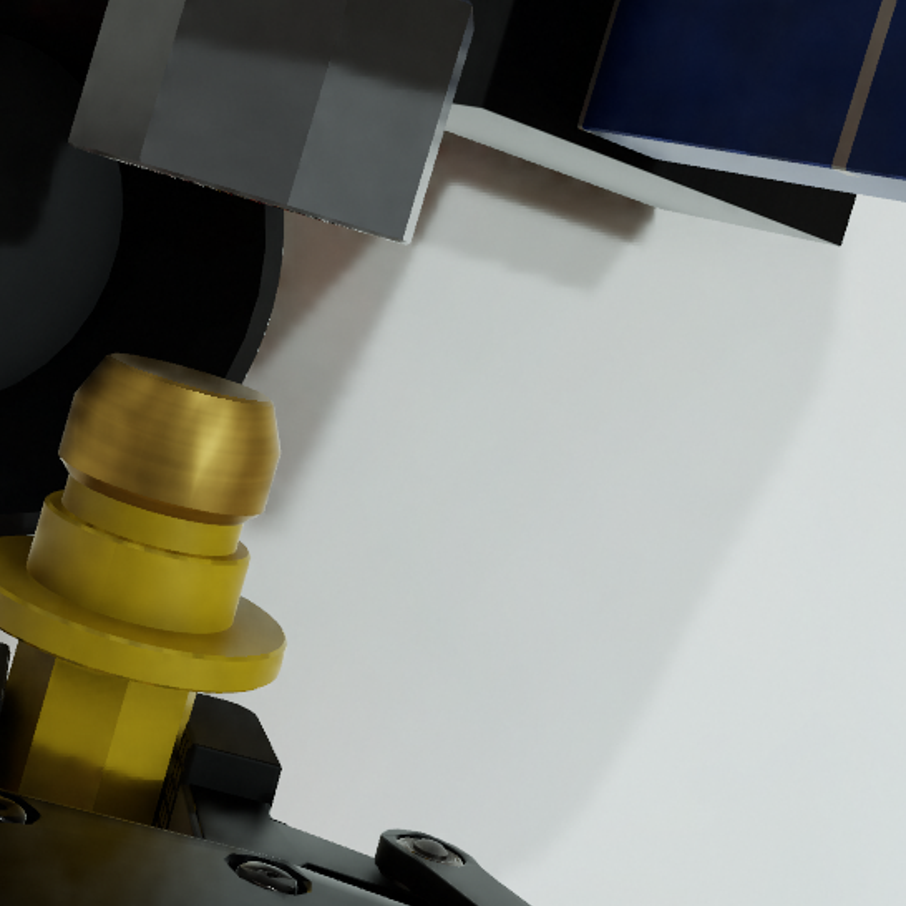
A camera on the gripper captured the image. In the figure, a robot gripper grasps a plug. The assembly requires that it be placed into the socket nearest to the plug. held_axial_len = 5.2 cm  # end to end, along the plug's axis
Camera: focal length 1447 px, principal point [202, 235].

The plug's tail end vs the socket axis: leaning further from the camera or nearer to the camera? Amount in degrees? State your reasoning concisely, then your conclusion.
Leading end at [190, 376]
30 mm back along its center line: [94, 715]
If it were straight, that would be at [91, 711]
The difference has a component of 2.7 px nearer to the camera
At about 4.31 px/mm, that's 2.7 / 4.31 = 0.6 mm
Its tail end leans asin(0.6 / 30) = 1° that way, so its leading end points further from the camera
=> Nearer, 1°
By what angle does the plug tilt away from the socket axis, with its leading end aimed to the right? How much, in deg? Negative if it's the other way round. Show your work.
Leading end at [190, 376]
30 mm back along its center line: [94, 715]
If it were straight, that would be at [91, 711]
The difference has a component of 3.8 px to the right
At about 11.72 px/mm, that's 3.8 / 11.72 = 0.3 mm
Its tail end leans asin(0.3 / 30) = 1° that way, so its leading end points to the left
=> -1
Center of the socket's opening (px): [241, 196]
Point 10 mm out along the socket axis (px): [209, 308]
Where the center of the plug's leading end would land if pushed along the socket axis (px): [243, 197]
